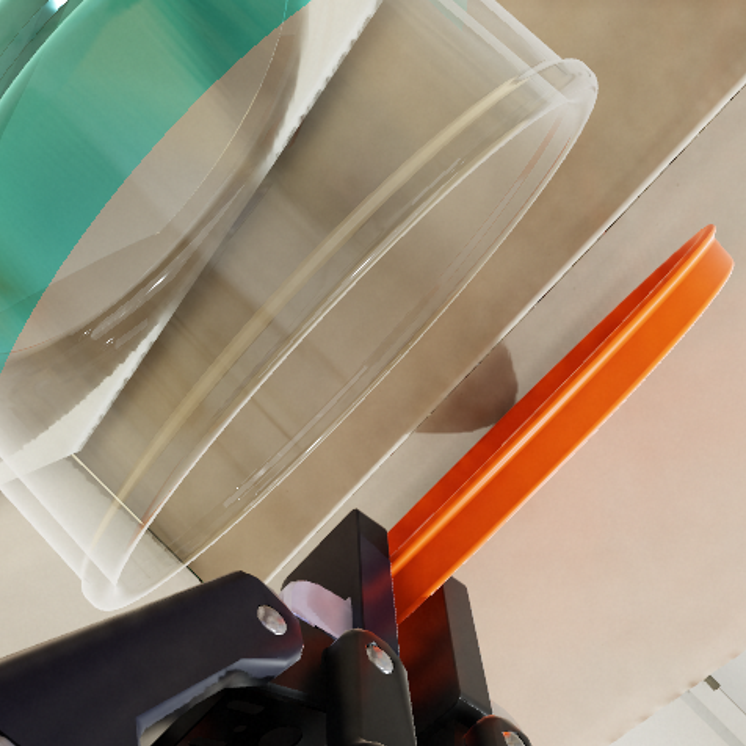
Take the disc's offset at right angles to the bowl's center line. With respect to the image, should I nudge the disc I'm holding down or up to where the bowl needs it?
up
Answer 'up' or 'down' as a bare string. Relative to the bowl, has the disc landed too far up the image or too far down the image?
down
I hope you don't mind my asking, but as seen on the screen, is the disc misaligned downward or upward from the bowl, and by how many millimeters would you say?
Downward, 2.5 mm
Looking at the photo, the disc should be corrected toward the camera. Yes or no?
Yes
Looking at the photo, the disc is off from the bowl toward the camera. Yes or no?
No
